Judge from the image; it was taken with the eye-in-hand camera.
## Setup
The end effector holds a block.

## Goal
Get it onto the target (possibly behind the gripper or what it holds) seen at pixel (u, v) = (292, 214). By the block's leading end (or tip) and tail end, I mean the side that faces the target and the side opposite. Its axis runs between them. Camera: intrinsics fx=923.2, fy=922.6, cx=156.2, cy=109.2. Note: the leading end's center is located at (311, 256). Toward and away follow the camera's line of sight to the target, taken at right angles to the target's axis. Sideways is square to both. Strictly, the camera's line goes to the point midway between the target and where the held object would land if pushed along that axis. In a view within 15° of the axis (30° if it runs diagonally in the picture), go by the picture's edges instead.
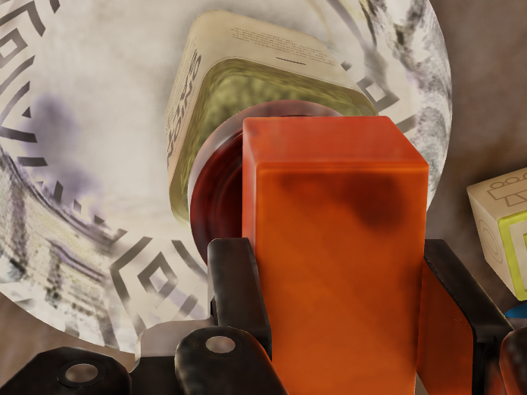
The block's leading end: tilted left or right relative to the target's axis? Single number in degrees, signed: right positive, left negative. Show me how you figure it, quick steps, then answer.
Leading end at (311, 256)
20 mm back along its center line: (328, 302)
If it were straight, that would be at (329, 302)
The difference has a component of 0.6 px left
At about 5.55 px/mm, that's 0.6 / 5.55 = 0.1 mm
Its tail end leans asin(0.1 / 20) = 0° that way
Final answer: 0

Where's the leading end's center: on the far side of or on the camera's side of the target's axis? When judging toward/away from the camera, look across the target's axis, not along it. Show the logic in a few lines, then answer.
Leading end at (311, 256), target at (292, 214)
Gap along the axis ≈ 9.4 mm
Pushed straight on, it lands at (304, 237)
Its miss has a component of 25.7 px away from the camera
Scale that way ≈ 4.38 px/mm
Offset = 25.7 / 4.38 = 5.9 mm
Final answer: far side
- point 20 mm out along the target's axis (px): (307, 254)
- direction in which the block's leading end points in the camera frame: [0.01, -0.27, 0.96]
